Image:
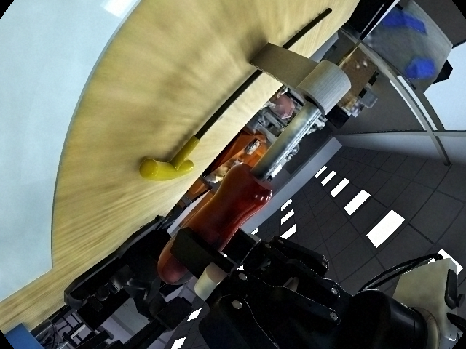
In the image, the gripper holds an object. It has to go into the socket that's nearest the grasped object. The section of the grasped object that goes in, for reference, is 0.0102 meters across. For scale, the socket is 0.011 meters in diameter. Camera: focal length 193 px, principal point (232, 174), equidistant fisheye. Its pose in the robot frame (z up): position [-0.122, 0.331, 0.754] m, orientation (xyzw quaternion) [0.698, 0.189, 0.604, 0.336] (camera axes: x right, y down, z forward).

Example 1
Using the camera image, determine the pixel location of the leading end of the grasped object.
(314, 107)

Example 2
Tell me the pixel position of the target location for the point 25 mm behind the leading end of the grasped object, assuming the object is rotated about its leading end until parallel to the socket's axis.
(283, 139)

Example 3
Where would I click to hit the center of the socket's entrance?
(310, 101)

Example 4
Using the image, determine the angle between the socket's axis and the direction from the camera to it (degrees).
76°

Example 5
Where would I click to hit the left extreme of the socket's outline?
(303, 94)

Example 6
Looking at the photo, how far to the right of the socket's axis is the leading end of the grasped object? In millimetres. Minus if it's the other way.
+3.6

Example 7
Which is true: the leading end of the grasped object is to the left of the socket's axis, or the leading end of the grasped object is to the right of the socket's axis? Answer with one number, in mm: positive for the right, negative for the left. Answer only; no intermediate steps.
+3.6

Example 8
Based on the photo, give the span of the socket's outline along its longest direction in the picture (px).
21 px

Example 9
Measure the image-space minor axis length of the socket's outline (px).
5 px

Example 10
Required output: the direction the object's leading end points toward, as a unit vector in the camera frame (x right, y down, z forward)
[0.61, -0.74, -0.30]

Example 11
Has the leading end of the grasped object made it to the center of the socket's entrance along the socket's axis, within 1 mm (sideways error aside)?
yes

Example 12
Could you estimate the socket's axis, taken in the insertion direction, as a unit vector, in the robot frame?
[-0.06, 1.00, 0.00]

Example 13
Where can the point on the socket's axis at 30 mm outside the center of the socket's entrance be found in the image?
(273, 141)

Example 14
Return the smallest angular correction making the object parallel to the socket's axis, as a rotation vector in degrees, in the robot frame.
[4, 0, 0]

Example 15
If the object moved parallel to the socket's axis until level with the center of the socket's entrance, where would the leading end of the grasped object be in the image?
(315, 106)

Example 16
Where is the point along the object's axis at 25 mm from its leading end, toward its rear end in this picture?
(285, 142)

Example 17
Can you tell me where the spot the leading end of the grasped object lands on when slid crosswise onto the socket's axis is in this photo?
(309, 102)

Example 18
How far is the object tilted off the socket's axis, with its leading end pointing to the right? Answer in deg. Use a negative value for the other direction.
-4

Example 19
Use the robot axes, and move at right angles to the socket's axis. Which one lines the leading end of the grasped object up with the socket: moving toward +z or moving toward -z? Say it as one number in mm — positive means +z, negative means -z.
-3.6
